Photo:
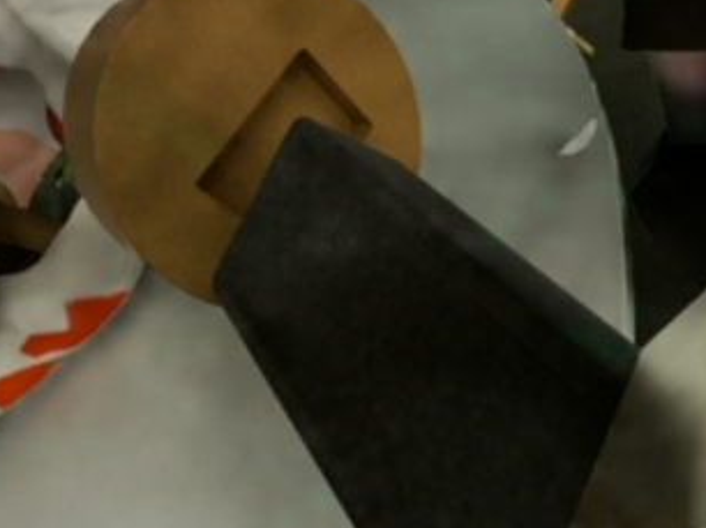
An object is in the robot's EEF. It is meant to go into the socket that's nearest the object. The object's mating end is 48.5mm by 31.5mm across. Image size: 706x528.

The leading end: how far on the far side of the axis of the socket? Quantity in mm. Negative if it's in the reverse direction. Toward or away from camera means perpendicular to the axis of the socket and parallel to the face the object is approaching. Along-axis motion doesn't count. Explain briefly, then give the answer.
Leading end at (304, 216), socket at (293, 152)
Gap along the axis ≈ 31.1 mm
Pushed straight in, it lands at (249, 196)
Its miss has a component of 30.7 px to the near side
Scale that way ≈ 3.17 px/mm
Offset = 30.7 / 3.17 = 9.7 mm
Answer: -9.7
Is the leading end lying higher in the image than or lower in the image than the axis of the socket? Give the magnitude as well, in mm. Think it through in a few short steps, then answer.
Leading end at (304, 216), socket at (293, 152)
Gap along the axis ≈ 31.1 mm
Pushed straight in, it lands at (249, 196)
Its miss has a component of 54.9 px toward the bottom of the picture
Scale that way ≈ 3.34 px/mm
Offset = 54.9 / 3.34 = 16.4 mm
Answer: 16.4 mm lower
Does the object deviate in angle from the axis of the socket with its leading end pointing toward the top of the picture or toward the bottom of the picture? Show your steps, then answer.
Leading end at (304, 216)
50 mm back along its center line: (409, 333)
If it were straight, that would be at (434, 266)
The difference has a component of 72.6 px toward the bottom of the picture
At about 4.94 px/mm, that's 72.6 / 4.94 = 14.7 mm
Its rear end leans asin(14.7 / 50) = 17° that way, so its leading end points toward the top of the picture
Answer: Up
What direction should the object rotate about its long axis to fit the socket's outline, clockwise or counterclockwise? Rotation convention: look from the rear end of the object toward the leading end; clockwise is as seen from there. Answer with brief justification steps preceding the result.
Across its leading end, its midline runs from (265, 288) to (346, 139)
Matched to the socket, that would run from (241, 280) to (365, 154)
So it's rolled about 19° counterclockwise
Answer: Clockwise
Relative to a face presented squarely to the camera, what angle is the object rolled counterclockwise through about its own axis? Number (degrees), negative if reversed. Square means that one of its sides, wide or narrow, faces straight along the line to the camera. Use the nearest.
26
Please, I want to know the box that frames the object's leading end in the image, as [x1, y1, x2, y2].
[207, 114, 391, 297]
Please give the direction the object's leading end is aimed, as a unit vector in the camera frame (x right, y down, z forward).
[-0.61, -0.53, 0.59]
